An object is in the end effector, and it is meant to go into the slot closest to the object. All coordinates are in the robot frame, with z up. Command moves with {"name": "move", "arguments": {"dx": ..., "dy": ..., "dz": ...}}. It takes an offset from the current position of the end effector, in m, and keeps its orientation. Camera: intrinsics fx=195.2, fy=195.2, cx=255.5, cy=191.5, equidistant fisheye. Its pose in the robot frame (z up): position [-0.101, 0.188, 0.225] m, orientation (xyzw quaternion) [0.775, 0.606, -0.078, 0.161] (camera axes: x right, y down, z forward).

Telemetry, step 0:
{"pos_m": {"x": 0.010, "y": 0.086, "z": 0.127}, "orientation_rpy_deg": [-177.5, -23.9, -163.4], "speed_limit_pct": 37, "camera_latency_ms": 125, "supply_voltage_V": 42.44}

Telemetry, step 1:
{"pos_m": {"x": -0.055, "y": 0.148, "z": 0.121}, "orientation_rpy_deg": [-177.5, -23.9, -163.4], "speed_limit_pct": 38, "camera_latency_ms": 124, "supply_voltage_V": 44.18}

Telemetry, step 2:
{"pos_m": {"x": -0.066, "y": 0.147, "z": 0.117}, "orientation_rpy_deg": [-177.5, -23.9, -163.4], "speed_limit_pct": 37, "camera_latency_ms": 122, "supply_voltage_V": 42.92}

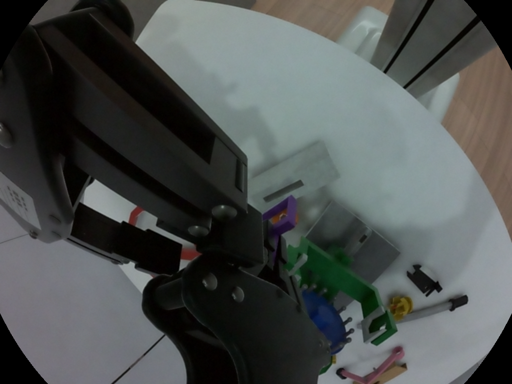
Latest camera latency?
122 ms

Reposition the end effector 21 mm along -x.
{"name": "move", "arguments": {"dx": -0.021, "dy": 0.000, "dz": 0.000}}

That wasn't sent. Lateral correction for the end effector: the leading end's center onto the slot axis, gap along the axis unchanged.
{"name": "move", "arguments": {"dx": 0.013, "dy": 0.000, "dz": -0.006}}

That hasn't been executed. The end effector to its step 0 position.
{"name": "move", "arguments": {"dx": 0.076, "dy": -0.061, "dz": 0.010}}
